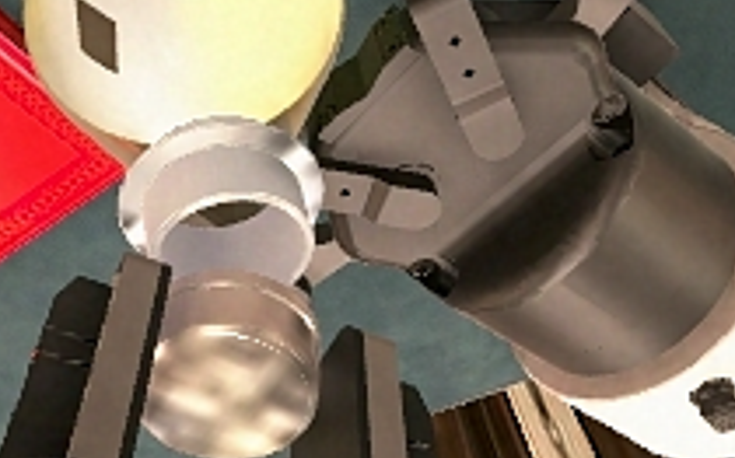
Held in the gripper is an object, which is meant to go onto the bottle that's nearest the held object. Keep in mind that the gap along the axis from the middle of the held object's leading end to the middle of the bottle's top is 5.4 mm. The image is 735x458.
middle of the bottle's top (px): (232, 256)
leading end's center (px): (227, 340)
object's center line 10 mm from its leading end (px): (224, 387)
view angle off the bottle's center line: 47°
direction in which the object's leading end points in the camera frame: [0.04, -0.57, 0.82]
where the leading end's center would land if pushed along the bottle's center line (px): (223, 313)
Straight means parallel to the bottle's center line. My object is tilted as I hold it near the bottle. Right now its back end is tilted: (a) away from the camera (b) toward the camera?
b
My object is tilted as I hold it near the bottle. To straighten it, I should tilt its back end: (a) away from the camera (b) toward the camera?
a
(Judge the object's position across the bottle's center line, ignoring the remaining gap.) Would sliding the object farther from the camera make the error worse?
Yes
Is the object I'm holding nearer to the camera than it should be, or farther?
It's farther than it should be.
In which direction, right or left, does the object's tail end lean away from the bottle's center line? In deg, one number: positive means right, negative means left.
-9
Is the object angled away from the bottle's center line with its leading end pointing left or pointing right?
right
